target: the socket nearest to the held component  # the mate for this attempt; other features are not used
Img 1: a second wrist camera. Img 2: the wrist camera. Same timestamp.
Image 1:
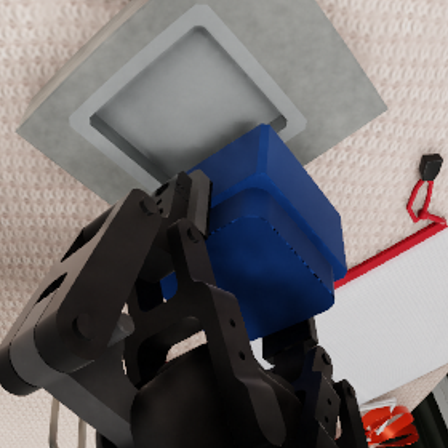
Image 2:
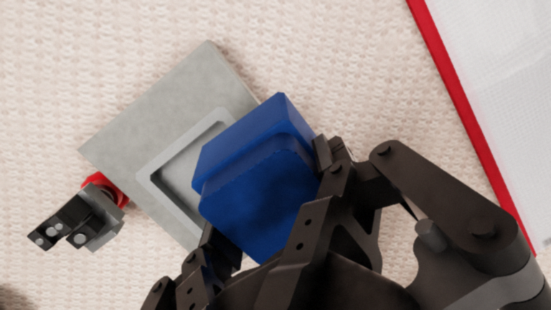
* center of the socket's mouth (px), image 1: [189, 121]
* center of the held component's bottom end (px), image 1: [249, 204]
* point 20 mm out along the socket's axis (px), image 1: [191, 146]
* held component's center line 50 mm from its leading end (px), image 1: [239, 286]
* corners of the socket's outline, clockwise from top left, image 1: [85, 121], [199, 21], [290, 123], [182, 201]
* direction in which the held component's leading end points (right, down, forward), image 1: [0.08, -0.62, 0.78]
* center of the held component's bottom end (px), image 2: [271, 156]
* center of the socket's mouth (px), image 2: [216, 183]
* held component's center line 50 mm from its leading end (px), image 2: [275, 211]
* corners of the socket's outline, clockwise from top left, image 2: [147, 177], [220, 118], [281, 189], [213, 240]
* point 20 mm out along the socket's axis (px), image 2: [214, 196]
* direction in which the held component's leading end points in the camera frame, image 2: [-0.05, -0.51, 0.86]
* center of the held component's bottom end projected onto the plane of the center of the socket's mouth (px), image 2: [268, 148]
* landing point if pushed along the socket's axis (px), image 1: [244, 181]
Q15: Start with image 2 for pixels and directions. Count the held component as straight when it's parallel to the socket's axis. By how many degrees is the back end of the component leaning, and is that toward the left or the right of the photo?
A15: 3°, toward the left.
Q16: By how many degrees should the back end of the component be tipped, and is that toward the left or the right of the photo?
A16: 3°, toward the right.
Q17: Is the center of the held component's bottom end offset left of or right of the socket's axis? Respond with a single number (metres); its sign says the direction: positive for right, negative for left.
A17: 0.0348
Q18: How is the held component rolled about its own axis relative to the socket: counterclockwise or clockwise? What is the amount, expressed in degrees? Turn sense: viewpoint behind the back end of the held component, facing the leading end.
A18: 0°
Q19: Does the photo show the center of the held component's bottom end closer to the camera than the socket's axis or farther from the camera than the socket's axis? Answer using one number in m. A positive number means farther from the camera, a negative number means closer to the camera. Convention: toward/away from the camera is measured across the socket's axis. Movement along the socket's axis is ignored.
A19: -0.0235
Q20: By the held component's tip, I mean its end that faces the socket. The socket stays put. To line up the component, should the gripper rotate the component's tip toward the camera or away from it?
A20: Rotate the tip 12° away from the camera.
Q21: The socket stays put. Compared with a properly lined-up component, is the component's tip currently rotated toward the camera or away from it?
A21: The tip is rotated 12° toward the camera.
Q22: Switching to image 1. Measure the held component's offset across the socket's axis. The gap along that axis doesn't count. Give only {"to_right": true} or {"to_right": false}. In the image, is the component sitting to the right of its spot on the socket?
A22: {"to_right": true}
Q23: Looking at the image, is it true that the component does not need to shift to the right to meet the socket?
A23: Yes
